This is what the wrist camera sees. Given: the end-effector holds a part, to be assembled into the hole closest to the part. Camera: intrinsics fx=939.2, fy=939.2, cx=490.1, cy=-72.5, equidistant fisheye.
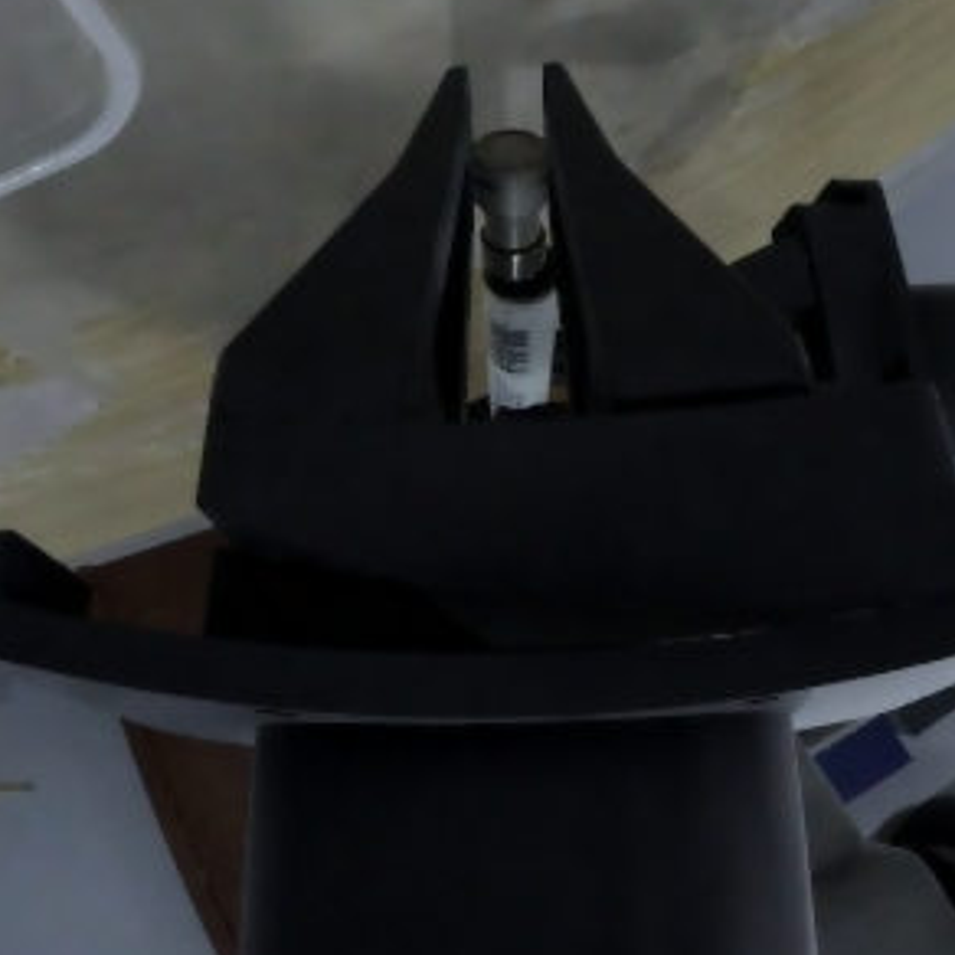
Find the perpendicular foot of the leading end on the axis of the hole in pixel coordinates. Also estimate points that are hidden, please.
[522, 257]

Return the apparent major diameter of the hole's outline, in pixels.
66 px

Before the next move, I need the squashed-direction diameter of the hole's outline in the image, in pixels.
57 px

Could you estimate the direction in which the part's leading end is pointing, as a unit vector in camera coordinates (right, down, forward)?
[0.03, 0.93, 0.36]

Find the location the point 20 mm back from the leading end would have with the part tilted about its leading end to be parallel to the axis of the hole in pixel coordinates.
[513, 202]

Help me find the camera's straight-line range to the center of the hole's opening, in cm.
17.5 cm

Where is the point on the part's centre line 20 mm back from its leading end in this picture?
[510, 170]

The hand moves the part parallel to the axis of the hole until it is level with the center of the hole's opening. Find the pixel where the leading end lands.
[513, 270]

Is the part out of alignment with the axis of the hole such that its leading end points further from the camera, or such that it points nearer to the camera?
Nearer

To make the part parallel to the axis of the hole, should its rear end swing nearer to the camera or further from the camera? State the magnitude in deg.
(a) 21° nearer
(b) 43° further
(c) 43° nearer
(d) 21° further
a

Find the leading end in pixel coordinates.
[513, 259]

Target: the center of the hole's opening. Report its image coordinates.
[521, 268]

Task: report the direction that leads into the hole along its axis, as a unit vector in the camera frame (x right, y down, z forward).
[0.02, 0.74, 0.67]

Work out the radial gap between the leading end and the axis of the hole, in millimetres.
2 mm
